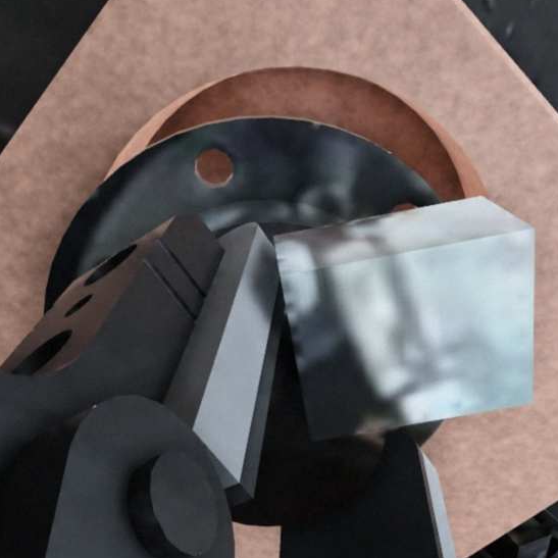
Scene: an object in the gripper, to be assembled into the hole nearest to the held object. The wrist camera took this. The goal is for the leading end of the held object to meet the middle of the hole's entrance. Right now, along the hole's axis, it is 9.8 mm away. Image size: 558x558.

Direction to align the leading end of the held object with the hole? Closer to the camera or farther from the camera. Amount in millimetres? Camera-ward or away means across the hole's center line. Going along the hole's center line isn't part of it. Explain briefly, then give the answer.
Leading end at (263, 333), hole at (287, 290)
Gap along the axis ≈ 9.8 mm
Pushed straight in, it lands at (267, 310)
Its miss has a component of 22.6 px farther from the camera
Scale that way ≈ 5.08 px/mm
Offset = 22.6 / 5.08 = 4.4 mm
=> 4.4 mm closer

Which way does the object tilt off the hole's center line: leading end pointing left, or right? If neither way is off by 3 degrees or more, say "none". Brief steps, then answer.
Leading end at (263, 333)
30 mm back along its center line: (271, 442)
If it were straight, that would be at (245, 440)
The difference has a component of 26.3 px right
At about 8.22 px/mm, that's 26.3 / 8.22 = 3.2 mm
Its back end leans asin(3.2 / 30) = 6° that way, so its leading end points left
=> Left
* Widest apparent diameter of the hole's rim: 416 px
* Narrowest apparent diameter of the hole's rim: 389 px
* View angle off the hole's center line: 21 degrees
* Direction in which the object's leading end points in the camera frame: [-0.03, -0.42, 0.91]
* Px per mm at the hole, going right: 5.6
